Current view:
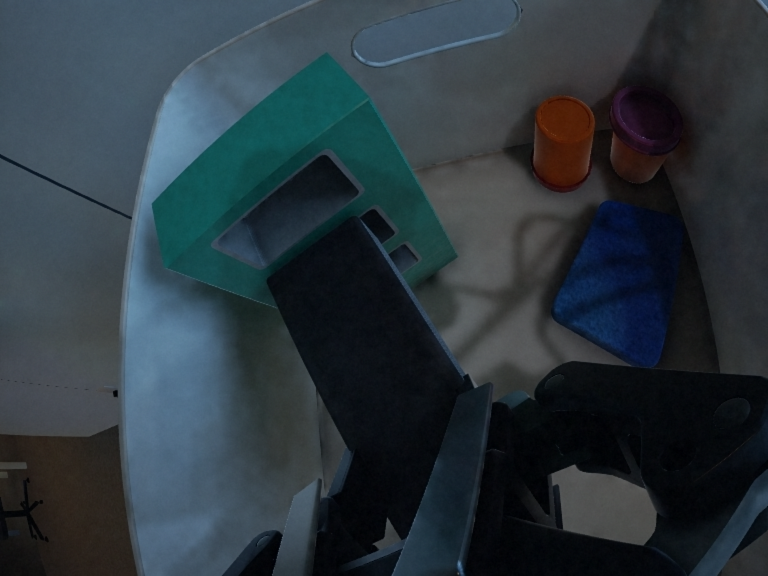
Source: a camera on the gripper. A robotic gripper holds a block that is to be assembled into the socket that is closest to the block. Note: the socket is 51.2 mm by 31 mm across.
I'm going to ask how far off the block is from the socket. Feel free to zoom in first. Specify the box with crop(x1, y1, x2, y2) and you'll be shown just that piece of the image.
crop(90, 140, 460, 510)
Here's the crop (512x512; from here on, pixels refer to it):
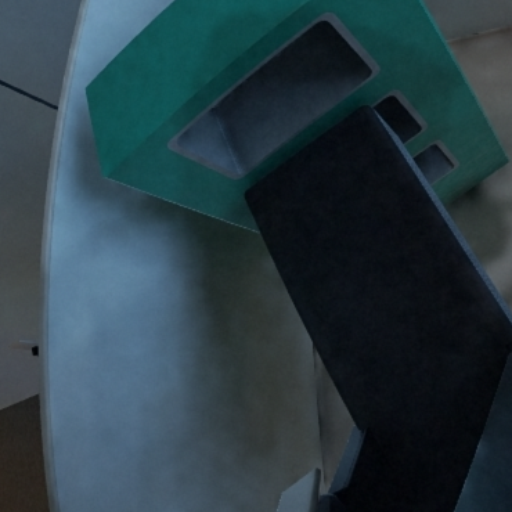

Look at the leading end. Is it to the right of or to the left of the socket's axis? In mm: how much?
9 mm left

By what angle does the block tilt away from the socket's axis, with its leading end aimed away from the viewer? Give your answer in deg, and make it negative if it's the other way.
0

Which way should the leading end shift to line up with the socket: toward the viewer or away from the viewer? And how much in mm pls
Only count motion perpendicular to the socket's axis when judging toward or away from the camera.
8 mm away

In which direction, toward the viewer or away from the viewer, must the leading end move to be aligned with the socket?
away

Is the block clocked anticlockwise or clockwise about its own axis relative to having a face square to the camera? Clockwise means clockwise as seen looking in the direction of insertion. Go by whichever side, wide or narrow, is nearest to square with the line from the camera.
anticlockwise

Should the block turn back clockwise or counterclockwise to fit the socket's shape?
counterclockwise

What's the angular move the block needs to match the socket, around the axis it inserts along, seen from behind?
2 degrees counterclockwise
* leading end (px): (320, 160)
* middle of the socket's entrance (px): (348, 156)
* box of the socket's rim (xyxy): [265, 93, 423, 209]
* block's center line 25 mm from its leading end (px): (354, 222)
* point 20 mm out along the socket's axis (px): (374, 203)
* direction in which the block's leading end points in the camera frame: [-0.49, -0.79, 0.38]
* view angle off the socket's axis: 60 degrees
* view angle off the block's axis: 59 degrees
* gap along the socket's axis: 1 mm
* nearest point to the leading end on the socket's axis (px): (348, 158)
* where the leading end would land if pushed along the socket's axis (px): (319, 159)
